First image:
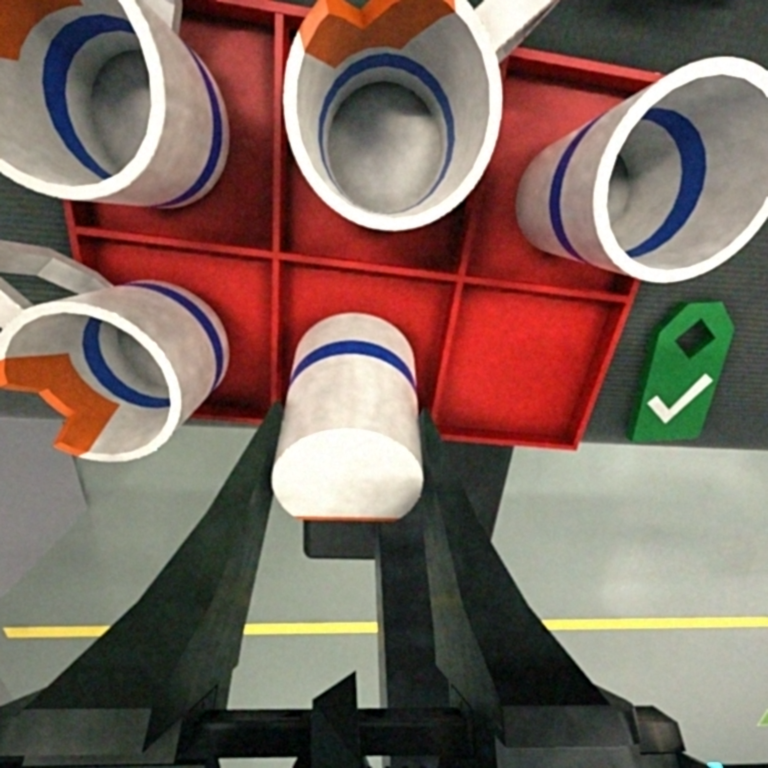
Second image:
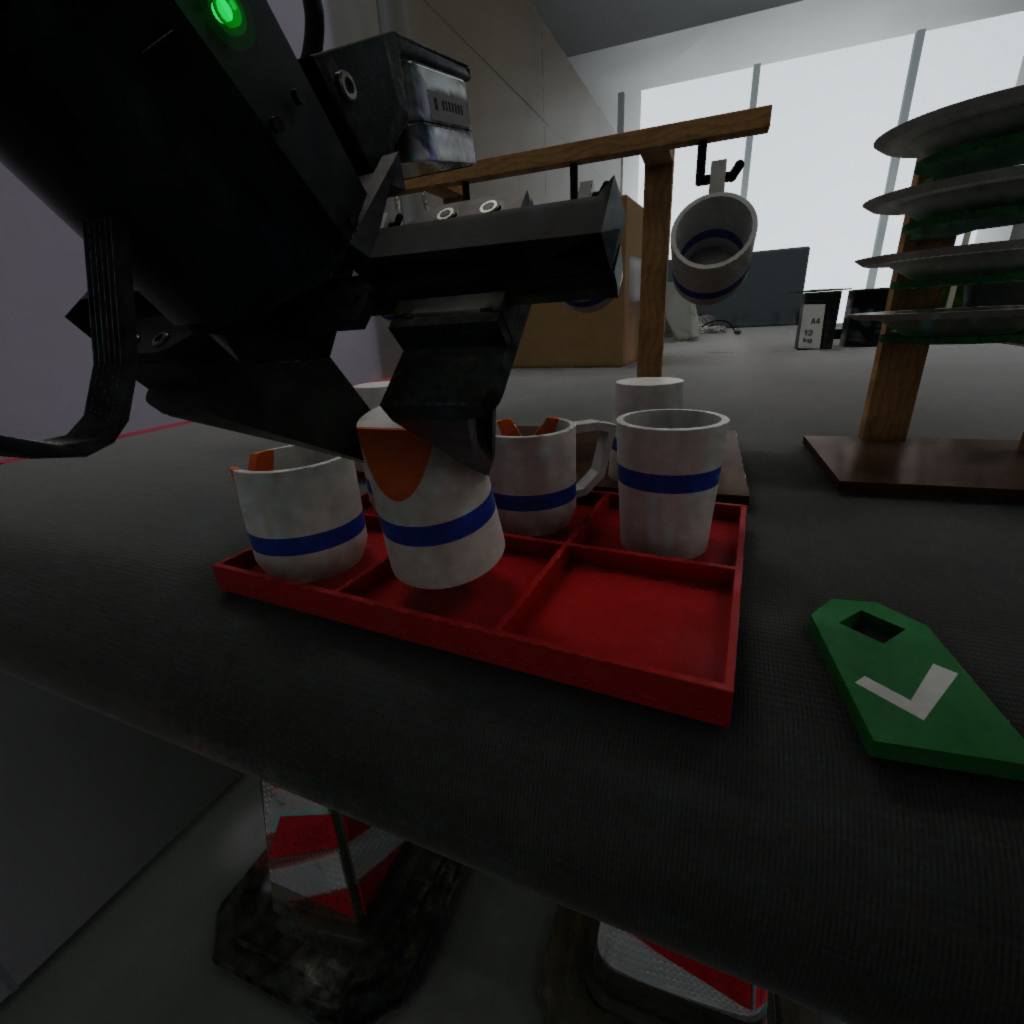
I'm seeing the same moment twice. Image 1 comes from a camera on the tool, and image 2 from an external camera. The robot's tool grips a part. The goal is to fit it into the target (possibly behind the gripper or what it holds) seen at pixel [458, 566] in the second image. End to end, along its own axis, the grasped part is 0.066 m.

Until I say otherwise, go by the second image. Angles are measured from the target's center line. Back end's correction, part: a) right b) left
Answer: a
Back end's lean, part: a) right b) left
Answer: b
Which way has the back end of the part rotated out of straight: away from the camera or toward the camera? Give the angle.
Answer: Toward the camera, 10°
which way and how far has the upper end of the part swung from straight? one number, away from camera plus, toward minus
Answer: -10°
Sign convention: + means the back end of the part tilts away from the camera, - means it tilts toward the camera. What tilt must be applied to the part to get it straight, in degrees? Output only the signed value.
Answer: +10
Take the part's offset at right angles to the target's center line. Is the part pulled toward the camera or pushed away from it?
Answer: pulled
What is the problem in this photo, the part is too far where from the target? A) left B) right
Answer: A
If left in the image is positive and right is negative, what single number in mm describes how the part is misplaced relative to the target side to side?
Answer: +3.7 mm
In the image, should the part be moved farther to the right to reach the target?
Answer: Yes
